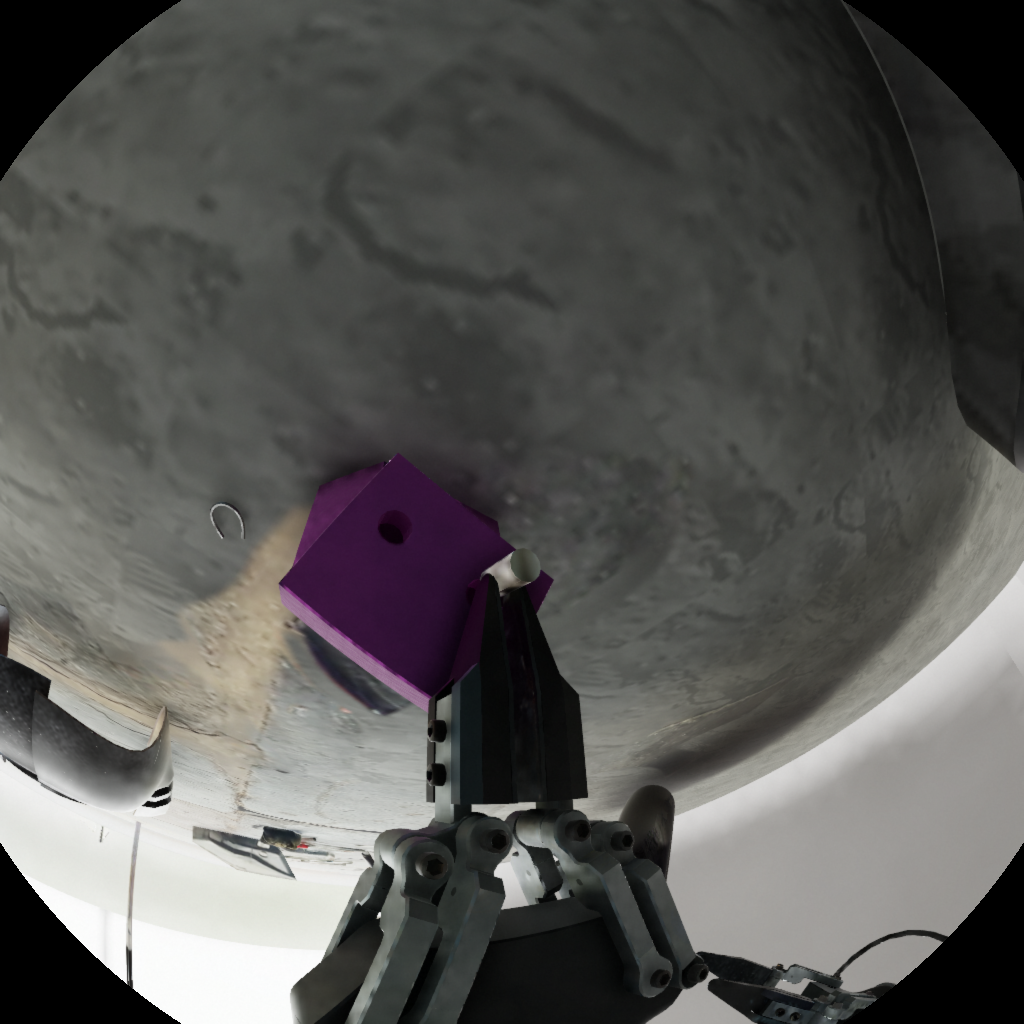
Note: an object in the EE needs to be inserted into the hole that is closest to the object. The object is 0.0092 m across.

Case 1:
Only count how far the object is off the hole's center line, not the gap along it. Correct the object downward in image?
Yes
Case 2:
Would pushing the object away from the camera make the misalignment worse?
Yes
